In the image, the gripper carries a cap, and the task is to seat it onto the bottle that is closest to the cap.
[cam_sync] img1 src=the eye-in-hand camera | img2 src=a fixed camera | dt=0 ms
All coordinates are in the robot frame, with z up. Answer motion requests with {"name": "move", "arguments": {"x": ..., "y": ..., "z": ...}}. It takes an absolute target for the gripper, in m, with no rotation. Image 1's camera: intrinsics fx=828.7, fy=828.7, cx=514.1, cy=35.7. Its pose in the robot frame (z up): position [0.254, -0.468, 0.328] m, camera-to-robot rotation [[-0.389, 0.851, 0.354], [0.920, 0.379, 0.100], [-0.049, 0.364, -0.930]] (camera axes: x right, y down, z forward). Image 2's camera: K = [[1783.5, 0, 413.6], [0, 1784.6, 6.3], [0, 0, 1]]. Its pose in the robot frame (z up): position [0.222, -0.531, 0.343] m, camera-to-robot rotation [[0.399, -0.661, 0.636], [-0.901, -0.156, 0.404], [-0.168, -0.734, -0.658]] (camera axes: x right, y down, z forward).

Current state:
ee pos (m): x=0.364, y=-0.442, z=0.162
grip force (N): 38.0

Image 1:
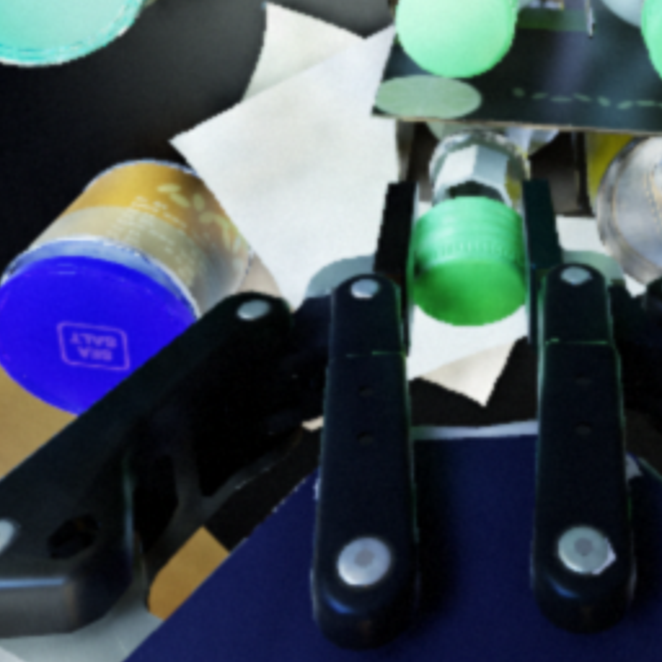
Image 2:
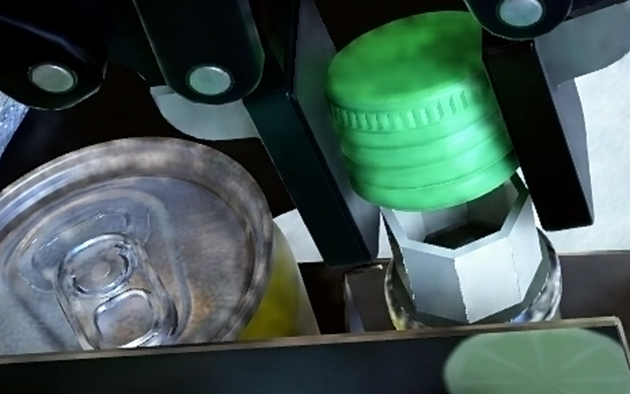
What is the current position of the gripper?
x=0.364, y=-0.442, z=0.162
